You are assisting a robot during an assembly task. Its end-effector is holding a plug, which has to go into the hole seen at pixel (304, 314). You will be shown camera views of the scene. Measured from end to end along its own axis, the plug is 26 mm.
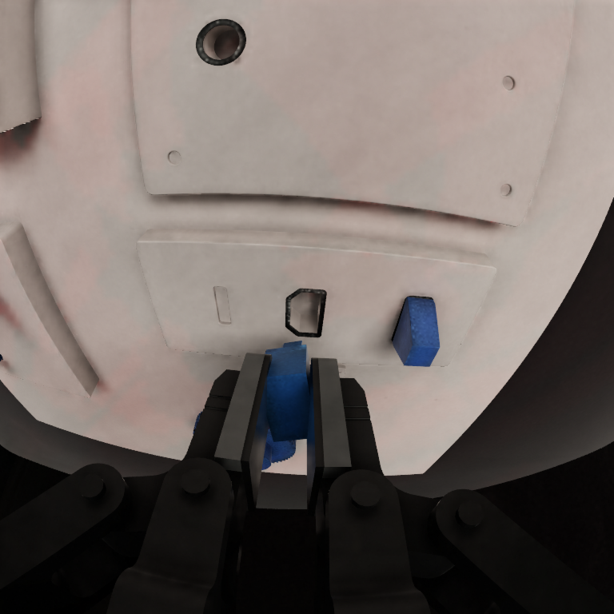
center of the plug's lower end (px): [293, 365]
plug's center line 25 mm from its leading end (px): [289, 406]
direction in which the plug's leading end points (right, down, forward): [0.00, -0.28, 0.96]
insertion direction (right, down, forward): [0.04, -0.65, 0.76]
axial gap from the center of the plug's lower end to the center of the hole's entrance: 11 mm
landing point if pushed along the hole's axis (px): [295, 340]
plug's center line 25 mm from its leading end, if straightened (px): [288, 432]

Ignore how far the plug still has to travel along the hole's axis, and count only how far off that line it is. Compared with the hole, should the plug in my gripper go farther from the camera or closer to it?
It should go closer to the camera.

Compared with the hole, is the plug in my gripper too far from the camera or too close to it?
It's too far from the camera.

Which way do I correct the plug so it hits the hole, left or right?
right

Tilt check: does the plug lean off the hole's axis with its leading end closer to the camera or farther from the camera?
farther

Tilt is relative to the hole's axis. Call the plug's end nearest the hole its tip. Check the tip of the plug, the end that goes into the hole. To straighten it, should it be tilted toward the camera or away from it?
Toward the camera
